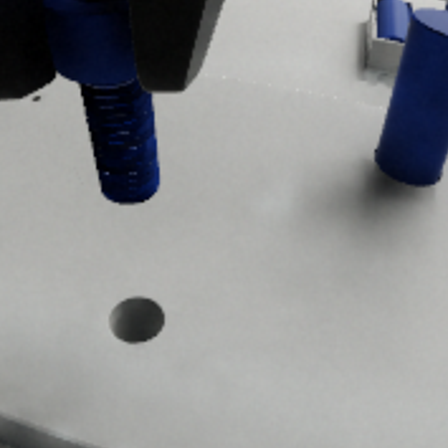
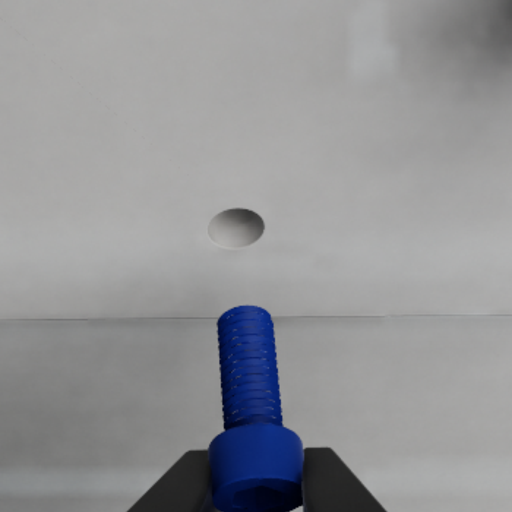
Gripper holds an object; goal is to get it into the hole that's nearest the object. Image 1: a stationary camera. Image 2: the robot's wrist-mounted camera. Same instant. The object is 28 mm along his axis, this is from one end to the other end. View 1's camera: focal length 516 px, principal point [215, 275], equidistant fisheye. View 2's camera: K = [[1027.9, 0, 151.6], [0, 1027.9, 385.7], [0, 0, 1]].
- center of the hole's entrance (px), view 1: [136, 319]
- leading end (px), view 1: [130, 185]
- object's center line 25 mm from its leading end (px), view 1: [106, 16]
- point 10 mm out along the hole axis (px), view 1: [129, 280]
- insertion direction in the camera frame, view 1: [-0.02, 0.64, 0.77]
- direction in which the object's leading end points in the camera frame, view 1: [-0.01, 0.58, 0.82]
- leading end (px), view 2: [244, 321]
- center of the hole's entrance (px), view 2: [235, 229]
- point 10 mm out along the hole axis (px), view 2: [239, 275]
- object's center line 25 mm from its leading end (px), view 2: [257, 477]
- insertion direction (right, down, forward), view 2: [-0.01, -0.81, 0.59]
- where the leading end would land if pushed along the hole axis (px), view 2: [234, 205]
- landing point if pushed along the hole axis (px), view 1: [144, 294]

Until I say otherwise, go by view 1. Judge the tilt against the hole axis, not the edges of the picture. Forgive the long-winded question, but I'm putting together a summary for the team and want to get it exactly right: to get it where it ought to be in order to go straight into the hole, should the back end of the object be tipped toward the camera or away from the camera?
Away

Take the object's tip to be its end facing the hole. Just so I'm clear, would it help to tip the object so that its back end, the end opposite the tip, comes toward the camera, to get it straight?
No

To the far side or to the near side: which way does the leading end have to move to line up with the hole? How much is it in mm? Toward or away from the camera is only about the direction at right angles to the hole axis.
near side, 5 mm

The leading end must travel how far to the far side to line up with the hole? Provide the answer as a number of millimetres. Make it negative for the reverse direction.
-5

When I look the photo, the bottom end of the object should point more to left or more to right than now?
left

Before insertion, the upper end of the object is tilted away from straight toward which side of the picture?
Left
